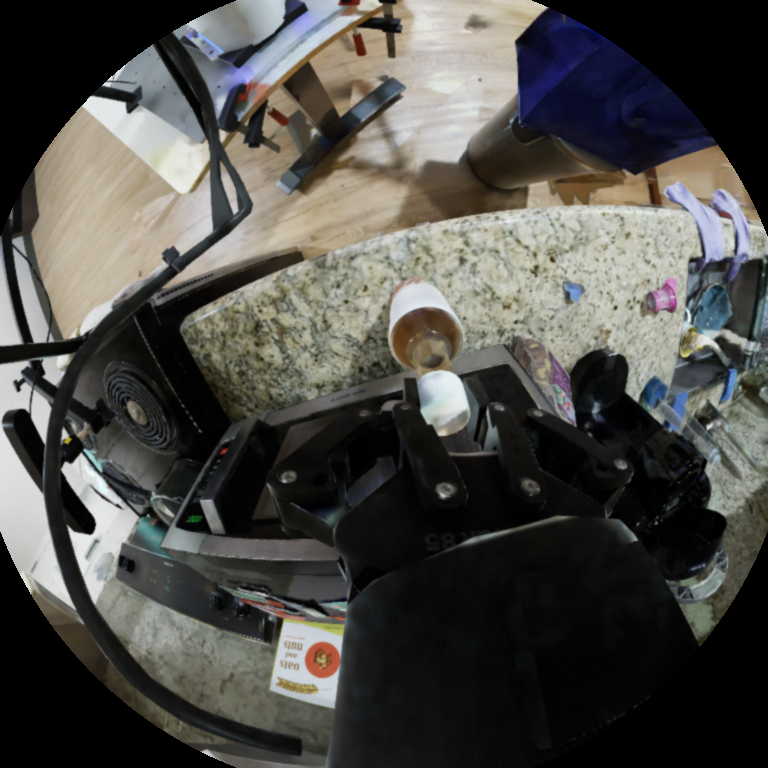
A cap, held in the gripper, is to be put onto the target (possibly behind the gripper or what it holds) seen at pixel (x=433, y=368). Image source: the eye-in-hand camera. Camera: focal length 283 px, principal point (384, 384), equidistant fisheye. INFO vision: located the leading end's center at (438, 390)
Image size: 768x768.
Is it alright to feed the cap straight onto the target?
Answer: Not yet. Swing the cap's rear end 3 degrees right and 8 degrees closer to the camera, pivoting on its leading end. Then slide it straight on.

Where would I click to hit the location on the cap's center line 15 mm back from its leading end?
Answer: (441, 408)

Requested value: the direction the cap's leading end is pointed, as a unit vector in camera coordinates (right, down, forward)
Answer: [0.04, -0.64, 0.77]

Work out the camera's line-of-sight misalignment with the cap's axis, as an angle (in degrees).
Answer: 42

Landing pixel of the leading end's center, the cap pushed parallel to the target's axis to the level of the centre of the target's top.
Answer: (433, 369)

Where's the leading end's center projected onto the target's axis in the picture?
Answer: (439, 390)

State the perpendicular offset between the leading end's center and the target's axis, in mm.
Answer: 0
